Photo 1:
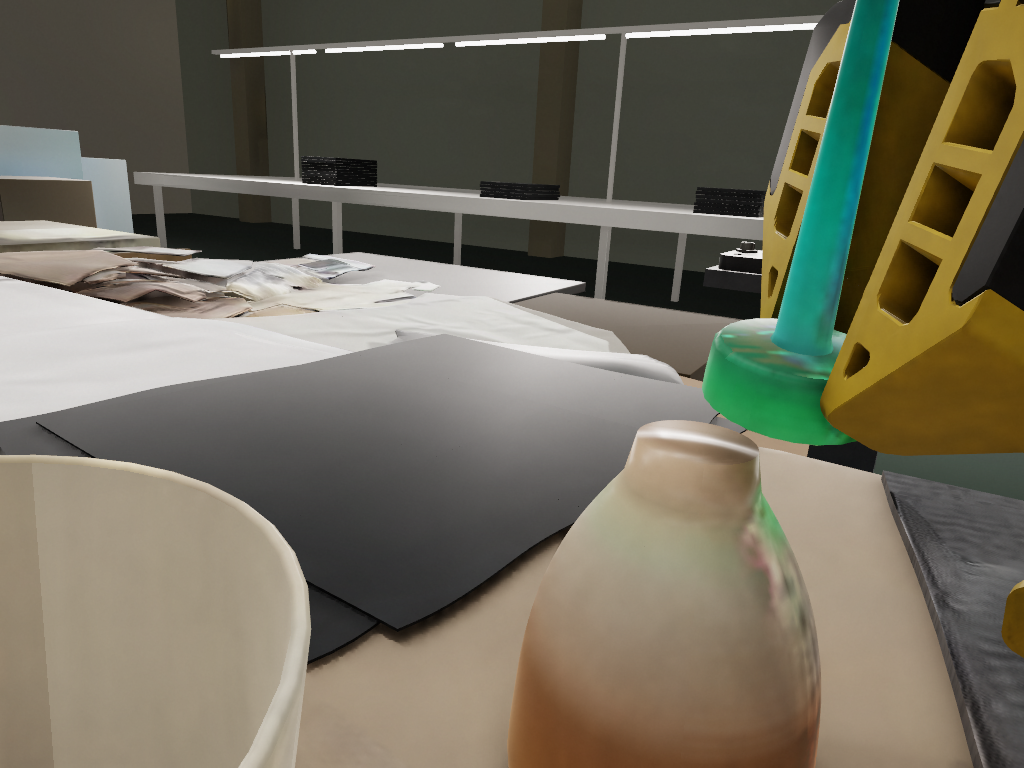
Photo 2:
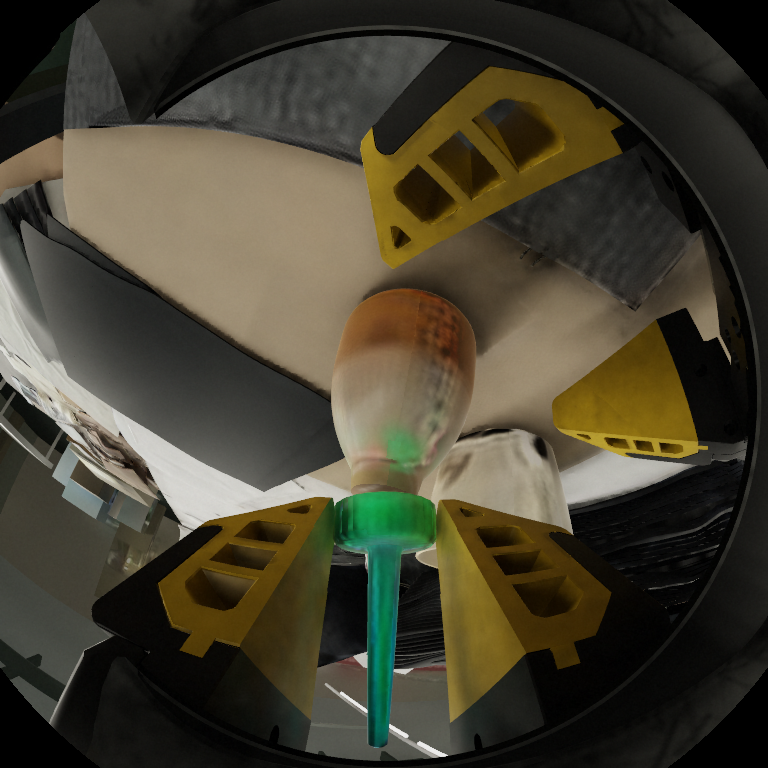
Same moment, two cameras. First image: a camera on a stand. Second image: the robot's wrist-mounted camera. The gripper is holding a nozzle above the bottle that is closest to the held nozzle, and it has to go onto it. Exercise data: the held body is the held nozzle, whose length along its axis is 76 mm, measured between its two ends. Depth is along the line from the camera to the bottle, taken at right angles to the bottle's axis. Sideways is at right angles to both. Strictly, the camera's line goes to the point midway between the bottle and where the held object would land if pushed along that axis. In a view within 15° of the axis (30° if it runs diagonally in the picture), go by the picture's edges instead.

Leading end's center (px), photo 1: [784, 404]
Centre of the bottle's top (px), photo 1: [696, 440]
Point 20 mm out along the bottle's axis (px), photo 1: [710, 344]
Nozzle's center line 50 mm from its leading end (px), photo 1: [857, 133]
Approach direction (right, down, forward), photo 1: [-0.05, 0.96, 0.29]
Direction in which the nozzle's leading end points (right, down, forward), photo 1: [-0.06, 0.89, 0.45]
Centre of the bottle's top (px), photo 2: [382, 497]
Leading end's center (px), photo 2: [384, 508]
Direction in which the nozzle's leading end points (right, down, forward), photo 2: [0.00, -0.76, 0.65]
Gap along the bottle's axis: 0.009 m
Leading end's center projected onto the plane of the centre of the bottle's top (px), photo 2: [389, 482]
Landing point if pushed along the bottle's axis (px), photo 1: [776, 449]

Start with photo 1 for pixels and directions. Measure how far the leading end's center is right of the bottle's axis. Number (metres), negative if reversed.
0.015

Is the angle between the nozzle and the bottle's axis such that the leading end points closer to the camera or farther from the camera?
Farther

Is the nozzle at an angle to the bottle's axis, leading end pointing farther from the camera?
Yes
